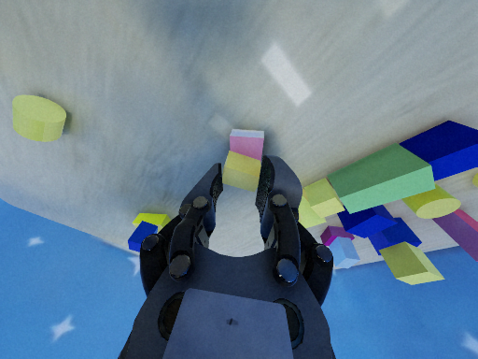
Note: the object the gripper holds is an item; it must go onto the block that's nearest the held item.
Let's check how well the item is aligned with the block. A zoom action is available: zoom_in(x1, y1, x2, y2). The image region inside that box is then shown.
zoom_in(200, 110, 300, 210)
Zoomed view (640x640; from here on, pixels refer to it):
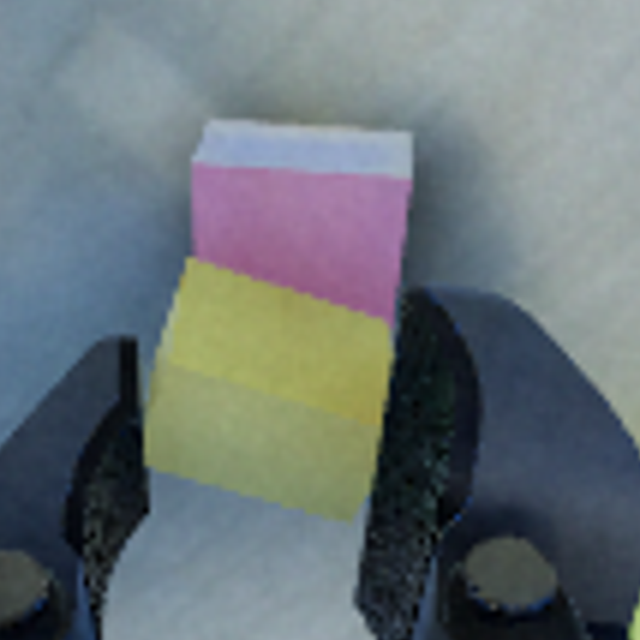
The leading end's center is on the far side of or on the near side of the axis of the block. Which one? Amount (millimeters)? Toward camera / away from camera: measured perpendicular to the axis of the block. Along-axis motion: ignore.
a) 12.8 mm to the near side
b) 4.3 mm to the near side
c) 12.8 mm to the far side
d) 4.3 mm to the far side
c
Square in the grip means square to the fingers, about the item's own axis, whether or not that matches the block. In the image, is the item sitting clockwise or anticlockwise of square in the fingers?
clockwise
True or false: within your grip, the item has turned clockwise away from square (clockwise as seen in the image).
True
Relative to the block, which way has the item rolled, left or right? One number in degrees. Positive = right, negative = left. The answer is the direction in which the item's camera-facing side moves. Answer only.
+18
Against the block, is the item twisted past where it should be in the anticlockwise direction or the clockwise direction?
clockwise
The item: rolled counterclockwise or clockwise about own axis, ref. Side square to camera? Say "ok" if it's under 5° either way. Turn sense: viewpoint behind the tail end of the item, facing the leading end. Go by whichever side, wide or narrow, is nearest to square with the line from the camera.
clockwise
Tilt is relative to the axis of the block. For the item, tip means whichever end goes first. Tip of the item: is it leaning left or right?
Left.
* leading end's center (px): [270, 336]
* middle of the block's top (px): [296, 250]
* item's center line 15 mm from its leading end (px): [267, 397]
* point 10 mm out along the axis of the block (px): [290, 286]
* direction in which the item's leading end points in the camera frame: [0.04, -0.63, 0.77]
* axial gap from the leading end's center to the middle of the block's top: 3.6 mm
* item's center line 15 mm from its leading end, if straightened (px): [258, 398]
